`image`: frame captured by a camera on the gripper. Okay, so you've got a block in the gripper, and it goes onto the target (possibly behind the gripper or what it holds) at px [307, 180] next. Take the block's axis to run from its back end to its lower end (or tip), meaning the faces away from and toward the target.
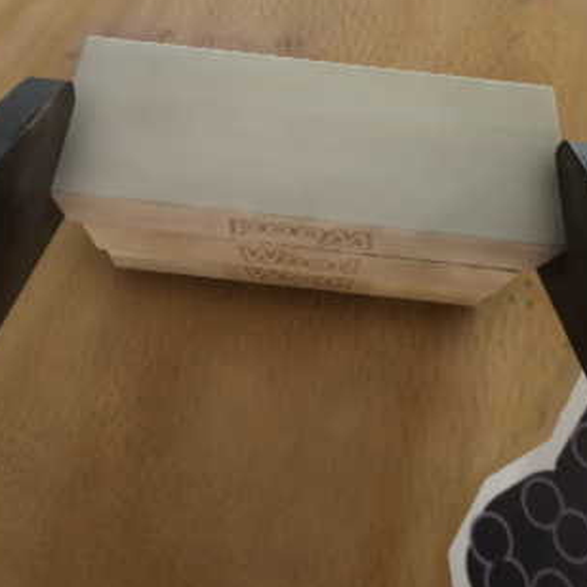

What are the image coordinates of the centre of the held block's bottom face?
(307, 168)
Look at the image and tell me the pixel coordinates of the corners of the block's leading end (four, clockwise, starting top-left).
(103, 76), (523, 123), (538, 272), (61, 221)
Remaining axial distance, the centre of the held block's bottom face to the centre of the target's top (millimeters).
10.0 mm
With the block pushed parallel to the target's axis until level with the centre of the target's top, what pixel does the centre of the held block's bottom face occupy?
(303, 191)
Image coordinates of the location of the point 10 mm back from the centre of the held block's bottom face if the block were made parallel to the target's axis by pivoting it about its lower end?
(312, 142)
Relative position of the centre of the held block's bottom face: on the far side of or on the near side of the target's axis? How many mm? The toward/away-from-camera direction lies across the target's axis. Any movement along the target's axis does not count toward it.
near side, 2.3 mm
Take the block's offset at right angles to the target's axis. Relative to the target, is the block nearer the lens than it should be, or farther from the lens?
Nearer
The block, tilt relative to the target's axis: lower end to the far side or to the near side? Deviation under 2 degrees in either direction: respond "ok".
far side
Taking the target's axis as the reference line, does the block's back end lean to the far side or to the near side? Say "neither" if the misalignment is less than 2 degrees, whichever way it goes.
near side
